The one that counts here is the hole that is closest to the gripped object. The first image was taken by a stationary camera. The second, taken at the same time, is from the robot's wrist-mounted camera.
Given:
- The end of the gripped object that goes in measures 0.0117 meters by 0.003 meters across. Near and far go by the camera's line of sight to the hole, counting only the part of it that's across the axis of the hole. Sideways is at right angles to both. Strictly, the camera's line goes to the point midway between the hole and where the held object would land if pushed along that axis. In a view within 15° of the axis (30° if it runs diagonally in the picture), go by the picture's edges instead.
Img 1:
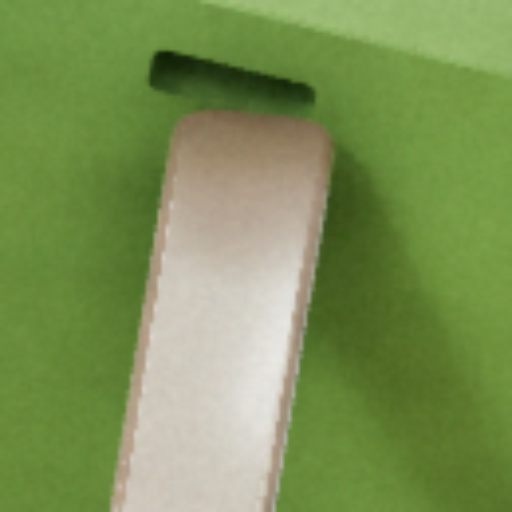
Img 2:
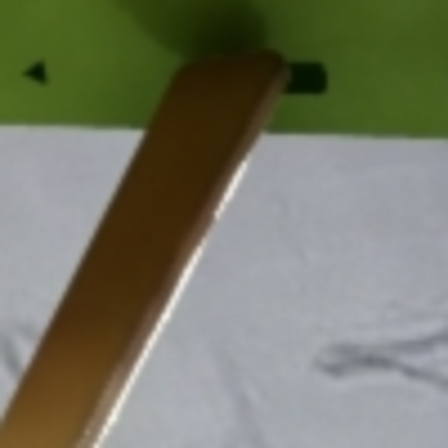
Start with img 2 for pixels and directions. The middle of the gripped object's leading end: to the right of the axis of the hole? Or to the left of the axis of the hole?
Left
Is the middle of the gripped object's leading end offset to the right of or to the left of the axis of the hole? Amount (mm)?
Left, 3.1 mm
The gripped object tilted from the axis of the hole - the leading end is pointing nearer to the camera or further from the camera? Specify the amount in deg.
Nearer, 1°
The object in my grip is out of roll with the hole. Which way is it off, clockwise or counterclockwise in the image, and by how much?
Counterclockwise, by 10°.
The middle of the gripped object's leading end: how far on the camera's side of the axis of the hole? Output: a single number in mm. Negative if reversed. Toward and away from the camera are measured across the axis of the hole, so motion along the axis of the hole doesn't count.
+0.5
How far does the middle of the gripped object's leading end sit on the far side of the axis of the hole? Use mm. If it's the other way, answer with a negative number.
-0.5
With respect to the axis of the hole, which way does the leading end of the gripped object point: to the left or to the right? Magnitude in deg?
Left, 1°
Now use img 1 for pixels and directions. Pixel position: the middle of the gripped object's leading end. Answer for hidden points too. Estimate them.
x=256, y=126
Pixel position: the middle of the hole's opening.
x=231, y=87
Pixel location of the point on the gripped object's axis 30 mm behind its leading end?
x=211, y=396
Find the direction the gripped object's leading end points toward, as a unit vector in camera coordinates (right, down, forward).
[0.08, -0.60, 0.79]
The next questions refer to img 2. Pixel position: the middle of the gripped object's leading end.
x=236, y=64
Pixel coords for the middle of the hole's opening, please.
x=265, y=77
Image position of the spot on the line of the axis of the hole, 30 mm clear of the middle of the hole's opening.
x=183, y=234
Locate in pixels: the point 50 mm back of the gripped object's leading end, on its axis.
x=76, y=378
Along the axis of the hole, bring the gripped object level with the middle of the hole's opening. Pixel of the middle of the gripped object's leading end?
x=239, y=58
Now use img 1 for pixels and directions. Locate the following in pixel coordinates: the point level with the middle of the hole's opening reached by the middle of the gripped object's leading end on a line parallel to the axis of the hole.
x=257, y=117
